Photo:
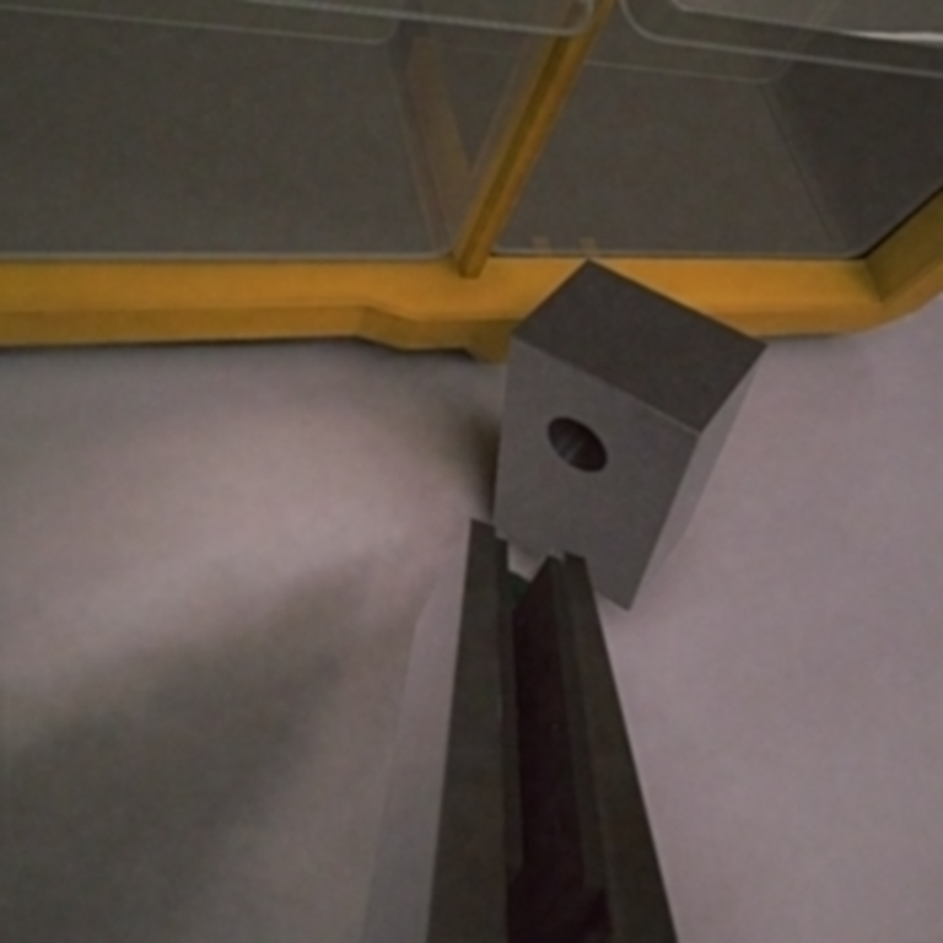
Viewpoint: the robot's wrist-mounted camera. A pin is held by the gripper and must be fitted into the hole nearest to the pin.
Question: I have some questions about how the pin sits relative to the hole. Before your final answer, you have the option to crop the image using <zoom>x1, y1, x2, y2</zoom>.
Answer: <zoom>470, 370, 760, 660</zoom>
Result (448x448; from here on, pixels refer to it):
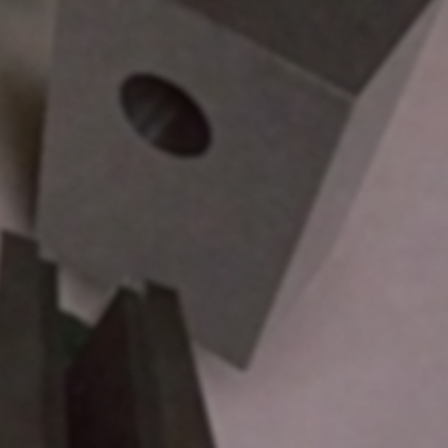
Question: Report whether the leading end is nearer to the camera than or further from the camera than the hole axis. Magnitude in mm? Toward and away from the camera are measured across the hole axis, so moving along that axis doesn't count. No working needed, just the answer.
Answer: further, 2.9 mm
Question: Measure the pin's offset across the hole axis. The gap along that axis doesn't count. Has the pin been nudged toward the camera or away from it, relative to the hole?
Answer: Away from it
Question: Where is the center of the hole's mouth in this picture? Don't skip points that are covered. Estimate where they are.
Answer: [164, 116]
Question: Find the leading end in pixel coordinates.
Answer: [128, 277]
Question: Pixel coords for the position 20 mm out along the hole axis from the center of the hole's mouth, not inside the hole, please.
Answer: [65, 229]
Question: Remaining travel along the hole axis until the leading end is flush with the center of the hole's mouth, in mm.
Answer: 17.8 mm
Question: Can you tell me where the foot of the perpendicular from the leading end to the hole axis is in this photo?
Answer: [76, 216]
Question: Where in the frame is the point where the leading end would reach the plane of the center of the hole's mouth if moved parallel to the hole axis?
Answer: [212, 174]
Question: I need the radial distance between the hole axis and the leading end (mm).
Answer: 9.1 mm
